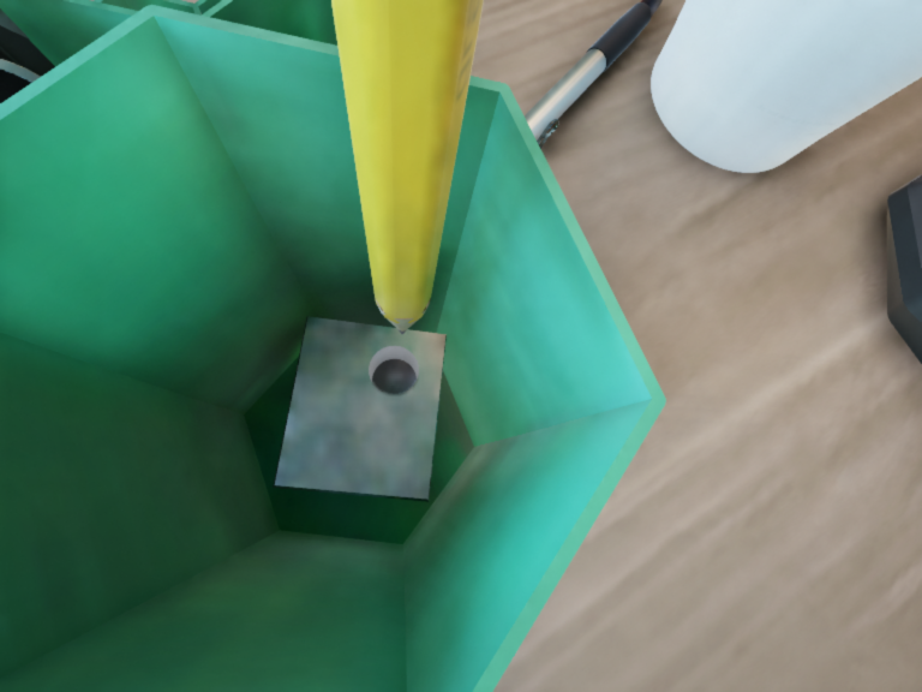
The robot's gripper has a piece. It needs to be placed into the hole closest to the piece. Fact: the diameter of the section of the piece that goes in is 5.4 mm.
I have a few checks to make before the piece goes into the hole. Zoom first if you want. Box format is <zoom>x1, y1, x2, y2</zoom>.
<zoom>310, 250, 490, 430</zoom>
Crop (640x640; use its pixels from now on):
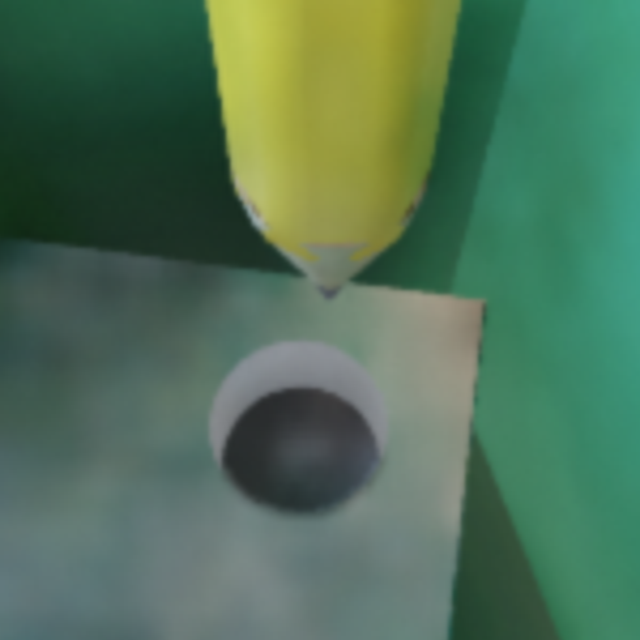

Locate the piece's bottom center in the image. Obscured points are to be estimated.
(329, 293)

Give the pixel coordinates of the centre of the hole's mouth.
(299, 425)

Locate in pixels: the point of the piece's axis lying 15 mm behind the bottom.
(331, 179)

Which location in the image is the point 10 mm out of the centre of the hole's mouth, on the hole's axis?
(297, 385)

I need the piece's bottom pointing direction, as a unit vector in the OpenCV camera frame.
[-0.13, 0.27, 0.95]

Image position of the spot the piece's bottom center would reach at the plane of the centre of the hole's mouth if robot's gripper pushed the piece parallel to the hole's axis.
(327, 358)

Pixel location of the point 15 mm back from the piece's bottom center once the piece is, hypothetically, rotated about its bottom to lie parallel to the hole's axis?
(333, 185)

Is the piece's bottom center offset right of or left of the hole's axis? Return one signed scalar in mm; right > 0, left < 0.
1.4

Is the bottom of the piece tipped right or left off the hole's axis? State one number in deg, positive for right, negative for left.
0.3

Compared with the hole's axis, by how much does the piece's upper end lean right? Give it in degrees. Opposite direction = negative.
-0.3

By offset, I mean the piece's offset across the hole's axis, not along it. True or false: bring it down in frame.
True

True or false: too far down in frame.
False
